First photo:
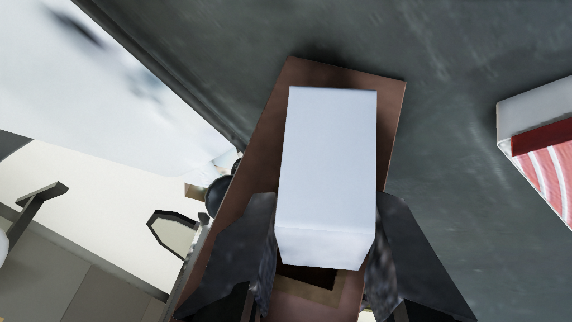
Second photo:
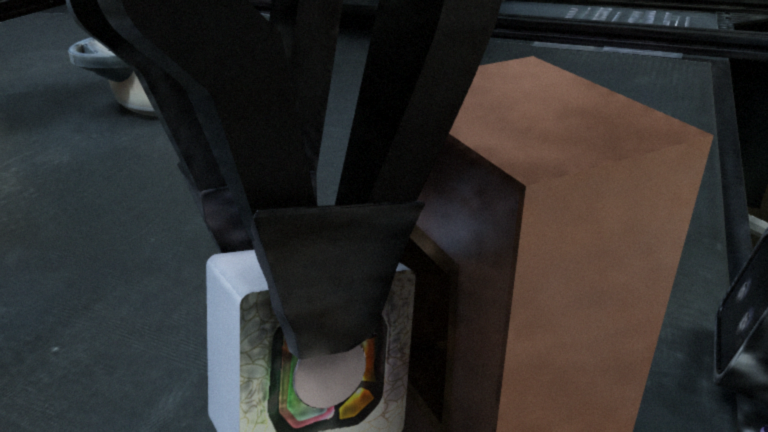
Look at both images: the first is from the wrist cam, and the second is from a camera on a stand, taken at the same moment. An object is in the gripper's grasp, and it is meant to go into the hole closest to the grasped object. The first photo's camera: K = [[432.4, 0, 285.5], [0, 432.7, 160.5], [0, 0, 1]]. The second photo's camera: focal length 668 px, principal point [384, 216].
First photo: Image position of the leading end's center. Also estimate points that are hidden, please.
[324, 205]
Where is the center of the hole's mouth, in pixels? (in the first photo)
[311, 219]
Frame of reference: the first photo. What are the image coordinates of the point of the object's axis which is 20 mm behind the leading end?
[326, 180]
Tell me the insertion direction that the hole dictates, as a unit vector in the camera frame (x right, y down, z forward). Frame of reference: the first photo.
[-0.02, 0.57, 0.82]
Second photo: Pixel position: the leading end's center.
[384, 332]
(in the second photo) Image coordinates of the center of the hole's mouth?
[417, 323]
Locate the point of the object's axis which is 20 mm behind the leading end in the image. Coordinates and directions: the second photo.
[301, 349]
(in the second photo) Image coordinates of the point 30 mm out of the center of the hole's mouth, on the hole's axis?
[290, 367]
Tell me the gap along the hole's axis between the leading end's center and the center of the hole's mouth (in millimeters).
6.8
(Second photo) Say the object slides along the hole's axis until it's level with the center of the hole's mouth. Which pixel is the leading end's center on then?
[410, 323]
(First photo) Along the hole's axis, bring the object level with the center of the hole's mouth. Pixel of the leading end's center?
[322, 215]
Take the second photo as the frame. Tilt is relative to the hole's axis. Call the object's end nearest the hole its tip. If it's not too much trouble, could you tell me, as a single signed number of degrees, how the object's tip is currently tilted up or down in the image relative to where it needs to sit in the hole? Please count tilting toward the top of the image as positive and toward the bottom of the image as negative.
-6.7°
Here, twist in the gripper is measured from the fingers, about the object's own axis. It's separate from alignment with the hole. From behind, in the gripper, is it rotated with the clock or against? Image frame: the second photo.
with
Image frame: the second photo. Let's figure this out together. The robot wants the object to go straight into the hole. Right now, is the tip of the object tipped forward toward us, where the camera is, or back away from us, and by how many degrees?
Back away from us, 7.9 degrees.
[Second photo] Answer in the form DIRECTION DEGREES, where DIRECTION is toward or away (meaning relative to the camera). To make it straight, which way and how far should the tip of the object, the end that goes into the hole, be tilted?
toward 7.9
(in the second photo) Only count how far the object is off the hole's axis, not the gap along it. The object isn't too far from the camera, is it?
Yes, it is.
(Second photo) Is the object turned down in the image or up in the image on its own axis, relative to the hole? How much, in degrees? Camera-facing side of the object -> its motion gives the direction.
11.4 deg up
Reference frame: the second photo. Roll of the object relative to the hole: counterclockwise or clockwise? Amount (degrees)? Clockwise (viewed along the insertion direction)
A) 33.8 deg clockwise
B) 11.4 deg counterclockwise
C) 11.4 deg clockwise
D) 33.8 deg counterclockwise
B
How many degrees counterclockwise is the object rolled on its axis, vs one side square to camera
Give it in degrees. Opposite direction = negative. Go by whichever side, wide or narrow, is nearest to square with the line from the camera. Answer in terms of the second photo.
-29.7
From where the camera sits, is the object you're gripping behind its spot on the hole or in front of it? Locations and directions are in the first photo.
Behind
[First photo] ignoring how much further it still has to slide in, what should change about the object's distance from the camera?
make it closer
